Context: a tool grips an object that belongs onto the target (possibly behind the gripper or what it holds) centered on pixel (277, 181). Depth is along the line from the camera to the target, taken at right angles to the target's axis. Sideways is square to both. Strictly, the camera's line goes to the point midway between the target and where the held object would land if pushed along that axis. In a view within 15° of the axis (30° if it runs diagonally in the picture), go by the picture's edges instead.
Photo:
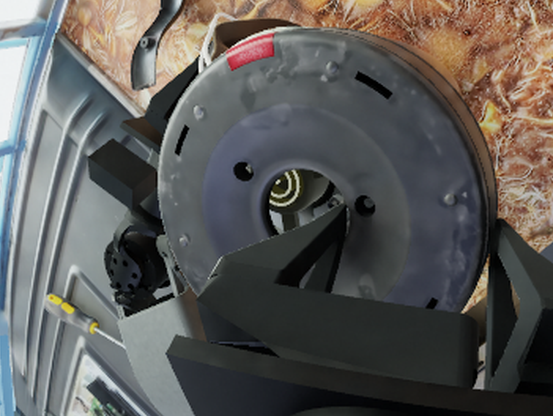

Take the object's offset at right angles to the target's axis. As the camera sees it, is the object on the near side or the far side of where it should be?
the near side
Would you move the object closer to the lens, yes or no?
No
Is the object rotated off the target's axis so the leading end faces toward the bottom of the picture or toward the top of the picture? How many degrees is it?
1° down
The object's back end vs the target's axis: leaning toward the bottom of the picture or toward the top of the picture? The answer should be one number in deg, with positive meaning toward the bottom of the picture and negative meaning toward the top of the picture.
-1
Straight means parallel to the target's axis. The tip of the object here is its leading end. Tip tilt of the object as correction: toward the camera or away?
As correction, the tip should be tilted 4° toward the camera.
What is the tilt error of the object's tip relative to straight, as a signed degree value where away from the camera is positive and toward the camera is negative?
+4°
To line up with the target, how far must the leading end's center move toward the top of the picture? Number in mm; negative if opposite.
+20
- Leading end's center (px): (324, 200)
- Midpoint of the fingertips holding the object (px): (420, 223)
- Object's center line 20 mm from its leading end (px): (306, 213)
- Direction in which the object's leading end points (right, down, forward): [0.33, -0.34, 0.88]
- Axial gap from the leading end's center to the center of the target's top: 10 mm
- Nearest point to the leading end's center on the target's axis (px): (266, 188)
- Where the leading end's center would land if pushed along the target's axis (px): (333, 193)
